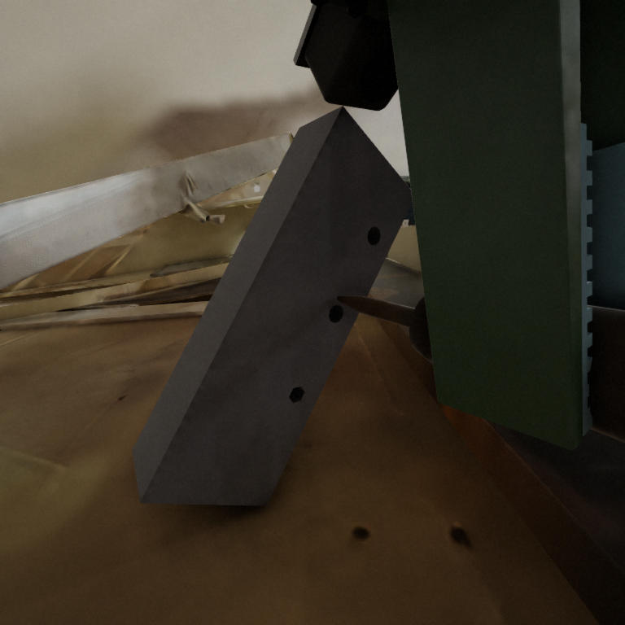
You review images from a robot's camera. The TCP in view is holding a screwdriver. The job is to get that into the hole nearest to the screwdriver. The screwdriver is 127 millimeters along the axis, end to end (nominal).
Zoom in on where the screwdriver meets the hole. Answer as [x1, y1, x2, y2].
[310, 250, 410, 350]
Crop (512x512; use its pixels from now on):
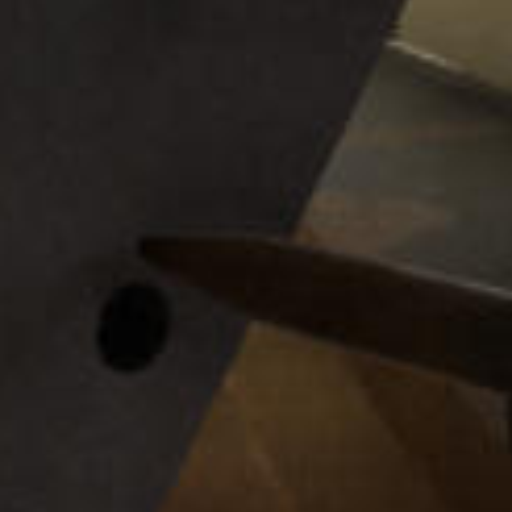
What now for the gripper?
Shift the screwdriver 6 mm toward the bottom of the picture and 2 mm away from the viewer. Then guide it straight in.
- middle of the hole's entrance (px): (134, 327)
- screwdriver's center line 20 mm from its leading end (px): (340, 301)
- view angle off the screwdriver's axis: 40°
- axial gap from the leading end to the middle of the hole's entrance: 1 mm
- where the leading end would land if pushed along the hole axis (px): (136, 245)
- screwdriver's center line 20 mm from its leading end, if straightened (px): (341, 304)
